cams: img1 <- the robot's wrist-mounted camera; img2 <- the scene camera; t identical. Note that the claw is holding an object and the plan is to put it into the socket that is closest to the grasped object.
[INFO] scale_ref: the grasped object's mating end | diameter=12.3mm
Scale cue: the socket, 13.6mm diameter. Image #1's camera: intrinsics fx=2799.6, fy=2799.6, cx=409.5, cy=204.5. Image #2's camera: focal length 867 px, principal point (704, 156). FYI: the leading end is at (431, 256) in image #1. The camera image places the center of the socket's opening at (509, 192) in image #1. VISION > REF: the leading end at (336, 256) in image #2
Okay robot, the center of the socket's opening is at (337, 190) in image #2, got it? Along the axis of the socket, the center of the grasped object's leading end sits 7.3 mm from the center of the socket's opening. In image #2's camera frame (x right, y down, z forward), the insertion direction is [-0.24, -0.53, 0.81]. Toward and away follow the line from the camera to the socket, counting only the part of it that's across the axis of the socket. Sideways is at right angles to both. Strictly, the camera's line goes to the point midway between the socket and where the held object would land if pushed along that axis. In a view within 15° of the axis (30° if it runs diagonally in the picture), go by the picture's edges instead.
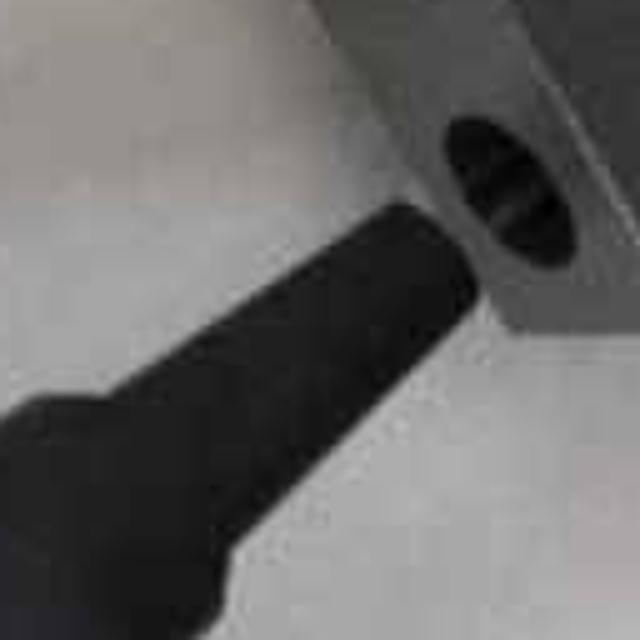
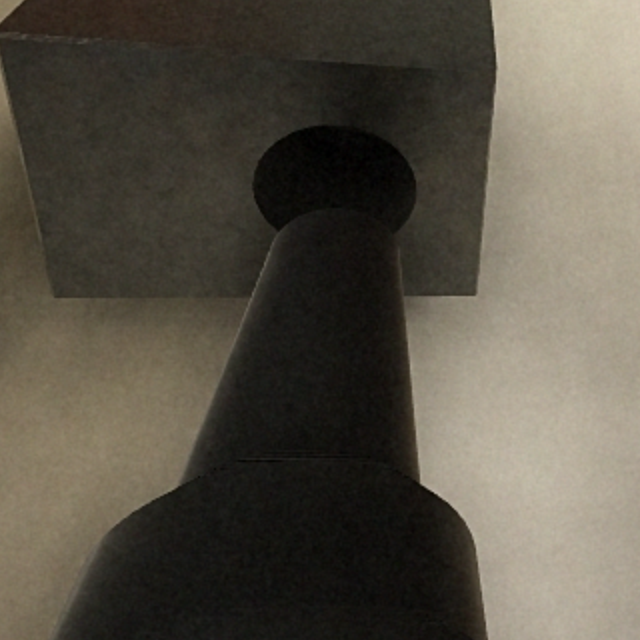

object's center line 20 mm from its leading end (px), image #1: (228, 421)
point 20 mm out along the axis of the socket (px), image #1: (307, 348)
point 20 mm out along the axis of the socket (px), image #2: (306, 350)
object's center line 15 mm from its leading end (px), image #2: (317, 390)
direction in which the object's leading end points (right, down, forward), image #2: [-0.26, -0.53, 0.81]
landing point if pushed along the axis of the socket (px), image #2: (345, 206)
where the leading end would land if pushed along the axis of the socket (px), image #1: (502, 201)
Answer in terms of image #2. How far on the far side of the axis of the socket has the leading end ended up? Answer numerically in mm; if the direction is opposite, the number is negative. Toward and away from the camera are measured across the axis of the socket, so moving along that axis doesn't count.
1.5
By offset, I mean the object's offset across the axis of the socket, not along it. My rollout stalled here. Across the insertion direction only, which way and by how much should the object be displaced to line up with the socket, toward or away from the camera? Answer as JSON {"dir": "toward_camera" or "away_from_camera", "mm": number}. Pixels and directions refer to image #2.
{"dir": "toward_camera", "mm": 1.5}
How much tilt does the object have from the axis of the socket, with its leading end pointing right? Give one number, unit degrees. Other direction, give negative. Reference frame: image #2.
-1
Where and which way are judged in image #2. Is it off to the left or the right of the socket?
right
